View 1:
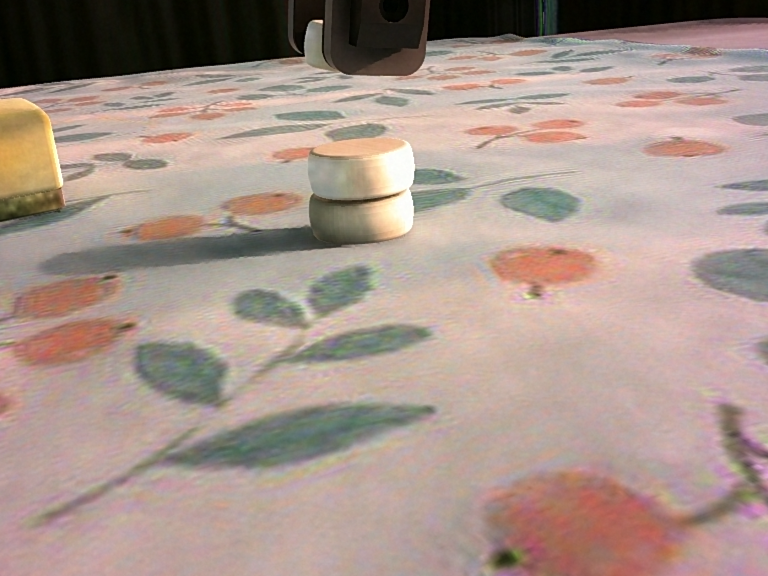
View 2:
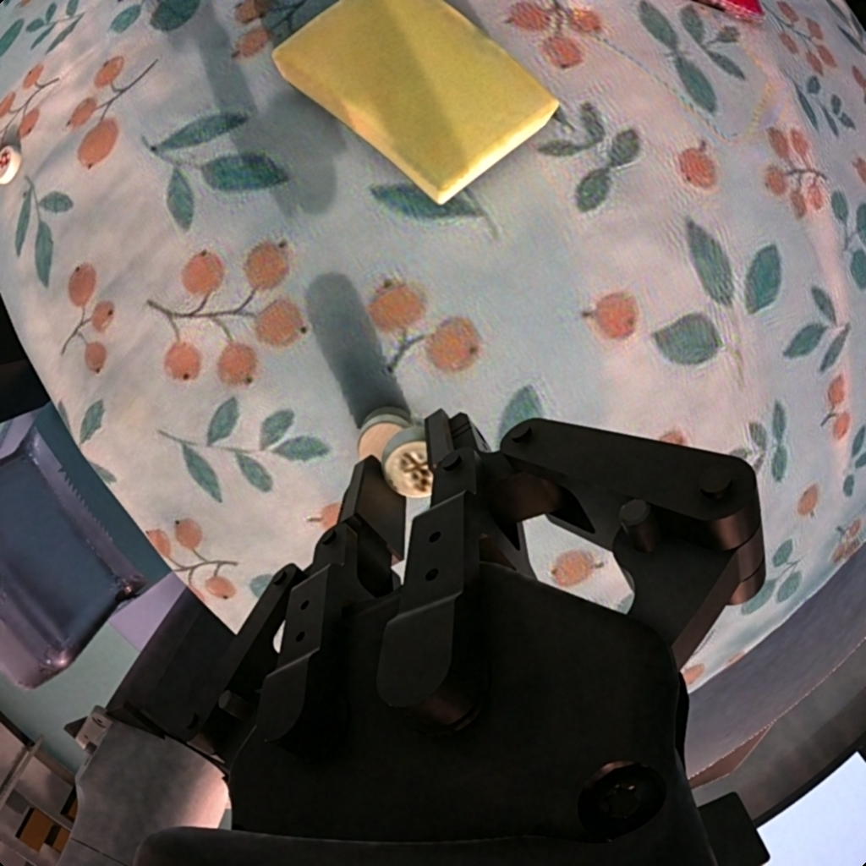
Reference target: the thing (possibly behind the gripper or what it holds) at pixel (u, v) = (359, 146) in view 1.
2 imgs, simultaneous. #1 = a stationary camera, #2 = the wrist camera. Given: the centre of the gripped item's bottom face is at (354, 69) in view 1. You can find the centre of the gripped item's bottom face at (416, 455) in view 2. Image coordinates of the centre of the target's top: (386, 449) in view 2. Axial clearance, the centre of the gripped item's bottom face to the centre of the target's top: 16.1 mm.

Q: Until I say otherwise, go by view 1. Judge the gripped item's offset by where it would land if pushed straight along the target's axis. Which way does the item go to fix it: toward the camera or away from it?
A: Toward the camera, 12 mm.
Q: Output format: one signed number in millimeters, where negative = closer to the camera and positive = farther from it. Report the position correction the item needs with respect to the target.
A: -12
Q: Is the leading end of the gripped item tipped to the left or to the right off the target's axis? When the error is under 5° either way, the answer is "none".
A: Left
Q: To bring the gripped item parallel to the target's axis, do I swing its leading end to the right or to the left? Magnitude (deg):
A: Right, 11°
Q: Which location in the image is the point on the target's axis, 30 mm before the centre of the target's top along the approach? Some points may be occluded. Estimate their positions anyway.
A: (347, 9)
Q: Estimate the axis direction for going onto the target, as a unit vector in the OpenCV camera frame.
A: [0.08, 0.94, 0.34]
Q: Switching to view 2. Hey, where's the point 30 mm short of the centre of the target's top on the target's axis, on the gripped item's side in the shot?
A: (380, 478)
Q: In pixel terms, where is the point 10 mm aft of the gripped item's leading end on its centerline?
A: (417, 470)
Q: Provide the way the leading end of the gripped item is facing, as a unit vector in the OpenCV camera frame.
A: [-0.08, -0.46, 0.89]
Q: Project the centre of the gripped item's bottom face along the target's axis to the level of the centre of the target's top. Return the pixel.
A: (416, 441)
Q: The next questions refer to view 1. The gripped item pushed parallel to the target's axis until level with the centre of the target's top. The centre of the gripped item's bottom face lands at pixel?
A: (360, 137)
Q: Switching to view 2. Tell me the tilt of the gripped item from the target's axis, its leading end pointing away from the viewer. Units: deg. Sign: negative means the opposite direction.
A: -10
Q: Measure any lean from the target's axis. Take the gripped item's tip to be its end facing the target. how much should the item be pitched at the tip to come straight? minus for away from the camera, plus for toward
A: -10°
